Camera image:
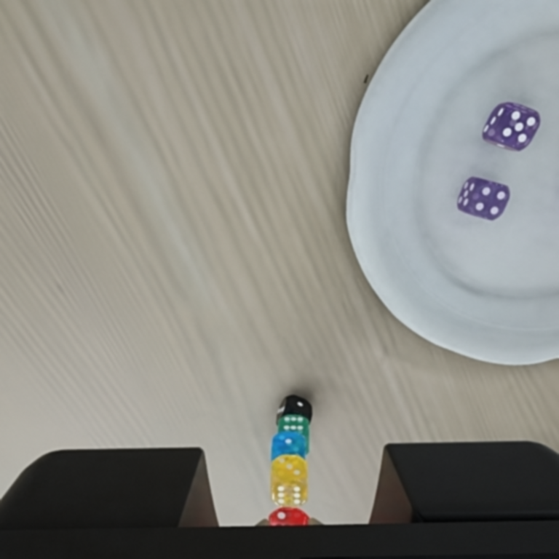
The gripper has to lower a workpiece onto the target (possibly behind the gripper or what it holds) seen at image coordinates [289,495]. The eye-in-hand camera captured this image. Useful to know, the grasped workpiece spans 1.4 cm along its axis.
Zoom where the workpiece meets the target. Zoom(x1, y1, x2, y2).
zoom(230, 450, 330, 550)
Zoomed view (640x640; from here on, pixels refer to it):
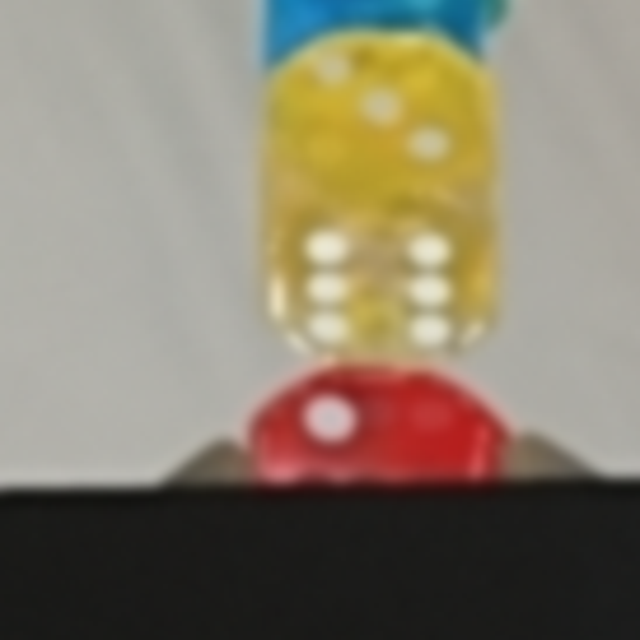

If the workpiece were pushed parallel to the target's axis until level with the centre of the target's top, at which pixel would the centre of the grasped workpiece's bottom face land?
(376, 298)

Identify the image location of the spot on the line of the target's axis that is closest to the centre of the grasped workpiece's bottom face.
(375, 440)

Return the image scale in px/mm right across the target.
17.2

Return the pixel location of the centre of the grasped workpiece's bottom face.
(372, 449)

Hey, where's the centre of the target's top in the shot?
(379, 289)

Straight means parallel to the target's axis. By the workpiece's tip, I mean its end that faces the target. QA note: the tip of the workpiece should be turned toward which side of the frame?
Right

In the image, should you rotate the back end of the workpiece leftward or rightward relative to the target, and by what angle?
Leftward, 2.7°

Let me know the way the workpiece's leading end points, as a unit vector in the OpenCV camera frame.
[0.00, -0.36, 0.93]
